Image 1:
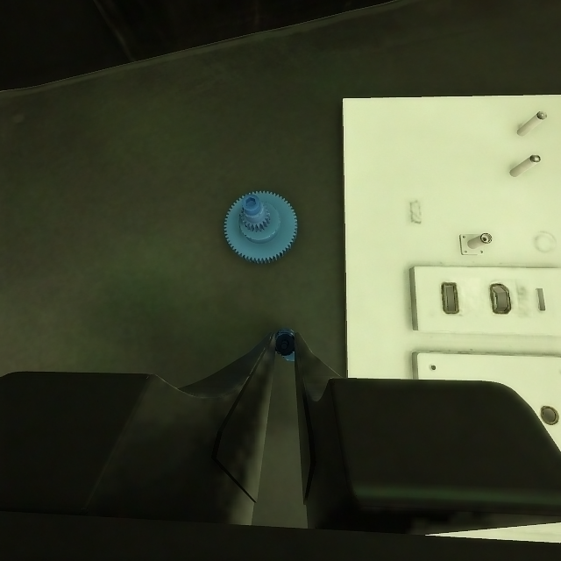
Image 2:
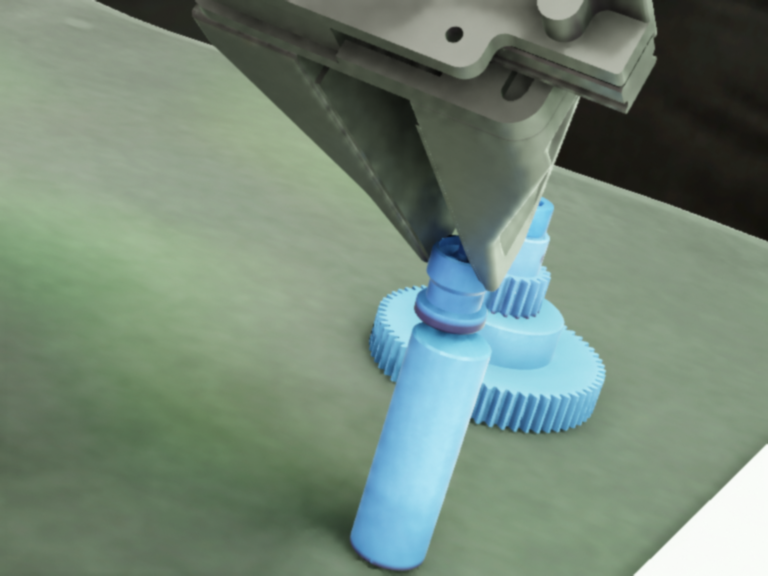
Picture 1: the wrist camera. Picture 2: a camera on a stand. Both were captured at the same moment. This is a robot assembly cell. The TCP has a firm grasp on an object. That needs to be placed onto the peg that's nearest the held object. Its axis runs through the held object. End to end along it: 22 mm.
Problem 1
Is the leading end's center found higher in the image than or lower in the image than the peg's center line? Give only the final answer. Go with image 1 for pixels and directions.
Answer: Higher
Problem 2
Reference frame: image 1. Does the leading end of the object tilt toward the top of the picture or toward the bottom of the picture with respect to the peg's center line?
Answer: Up
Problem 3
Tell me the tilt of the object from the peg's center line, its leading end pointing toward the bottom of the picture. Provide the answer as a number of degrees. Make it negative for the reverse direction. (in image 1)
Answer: -4
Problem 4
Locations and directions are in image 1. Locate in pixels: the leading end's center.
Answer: [285, 340]
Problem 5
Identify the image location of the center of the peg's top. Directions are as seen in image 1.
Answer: [292, 347]
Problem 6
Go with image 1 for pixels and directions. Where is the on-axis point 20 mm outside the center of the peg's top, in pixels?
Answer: [292, 351]
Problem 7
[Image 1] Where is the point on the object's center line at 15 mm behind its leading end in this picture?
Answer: [284, 343]
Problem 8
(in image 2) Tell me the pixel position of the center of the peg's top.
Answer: [452, 338]
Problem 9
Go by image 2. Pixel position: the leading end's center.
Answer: [448, 317]
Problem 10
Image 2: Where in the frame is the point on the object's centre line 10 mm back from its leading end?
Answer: [460, 272]
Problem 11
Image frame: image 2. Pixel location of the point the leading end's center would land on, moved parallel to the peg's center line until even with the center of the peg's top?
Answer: [446, 324]
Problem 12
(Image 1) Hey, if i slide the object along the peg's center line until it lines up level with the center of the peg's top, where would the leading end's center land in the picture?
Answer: [285, 339]
